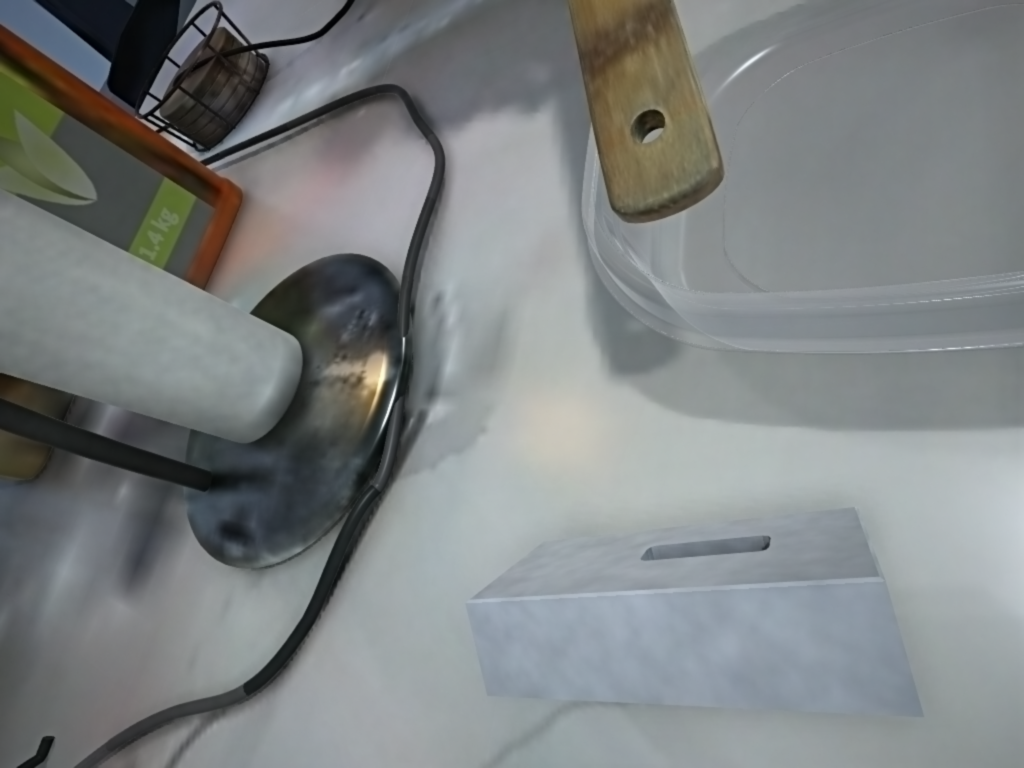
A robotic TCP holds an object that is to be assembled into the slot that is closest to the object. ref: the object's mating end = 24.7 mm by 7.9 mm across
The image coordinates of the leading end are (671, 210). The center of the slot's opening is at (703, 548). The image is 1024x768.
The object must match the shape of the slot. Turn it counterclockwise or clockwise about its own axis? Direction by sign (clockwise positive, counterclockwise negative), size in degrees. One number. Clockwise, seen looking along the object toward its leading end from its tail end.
0
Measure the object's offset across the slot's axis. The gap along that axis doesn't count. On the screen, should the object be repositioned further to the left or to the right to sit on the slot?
It should be repositioned further to the left.
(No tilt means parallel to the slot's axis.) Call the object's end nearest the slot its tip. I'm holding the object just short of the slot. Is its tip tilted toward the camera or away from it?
Toward the camera.
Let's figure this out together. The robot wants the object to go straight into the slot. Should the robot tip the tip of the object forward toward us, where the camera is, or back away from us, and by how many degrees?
Back away from us, 12 degrees.
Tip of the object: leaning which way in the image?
Left
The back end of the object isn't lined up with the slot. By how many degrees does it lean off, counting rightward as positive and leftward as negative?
+2°
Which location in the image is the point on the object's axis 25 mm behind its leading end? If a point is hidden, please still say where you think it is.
(647, 114)
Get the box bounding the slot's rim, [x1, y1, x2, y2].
[638, 534, 771, 561]
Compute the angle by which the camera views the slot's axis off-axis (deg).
73
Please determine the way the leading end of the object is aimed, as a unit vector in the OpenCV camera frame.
[0.15, 0.96, -0.25]
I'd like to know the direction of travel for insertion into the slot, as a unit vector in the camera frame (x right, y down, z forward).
[0.24, 0.97, -0.06]
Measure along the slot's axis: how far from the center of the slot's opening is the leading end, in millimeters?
73 mm
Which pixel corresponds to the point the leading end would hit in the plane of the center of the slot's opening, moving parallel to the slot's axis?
(760, 538)
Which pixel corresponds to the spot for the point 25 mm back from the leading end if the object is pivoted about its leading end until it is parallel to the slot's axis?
(642, 102)
